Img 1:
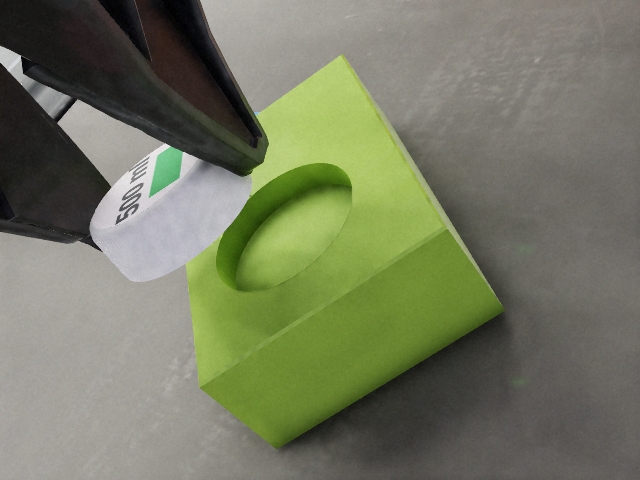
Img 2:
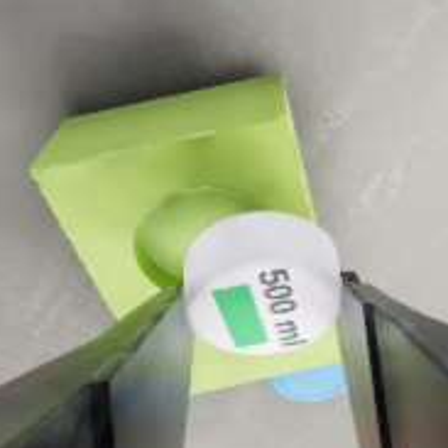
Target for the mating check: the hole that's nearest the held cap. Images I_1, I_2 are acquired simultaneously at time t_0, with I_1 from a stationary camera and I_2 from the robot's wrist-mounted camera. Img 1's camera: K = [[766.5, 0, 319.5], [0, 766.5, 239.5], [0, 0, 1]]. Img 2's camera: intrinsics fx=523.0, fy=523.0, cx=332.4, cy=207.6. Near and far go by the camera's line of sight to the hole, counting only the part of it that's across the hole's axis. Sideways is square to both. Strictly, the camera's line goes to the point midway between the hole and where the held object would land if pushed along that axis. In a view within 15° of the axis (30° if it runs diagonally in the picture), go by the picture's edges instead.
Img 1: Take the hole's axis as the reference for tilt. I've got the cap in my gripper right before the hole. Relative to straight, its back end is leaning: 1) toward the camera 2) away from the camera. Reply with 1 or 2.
2
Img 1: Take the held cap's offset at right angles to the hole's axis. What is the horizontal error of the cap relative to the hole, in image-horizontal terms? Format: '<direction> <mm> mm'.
left 14 mm
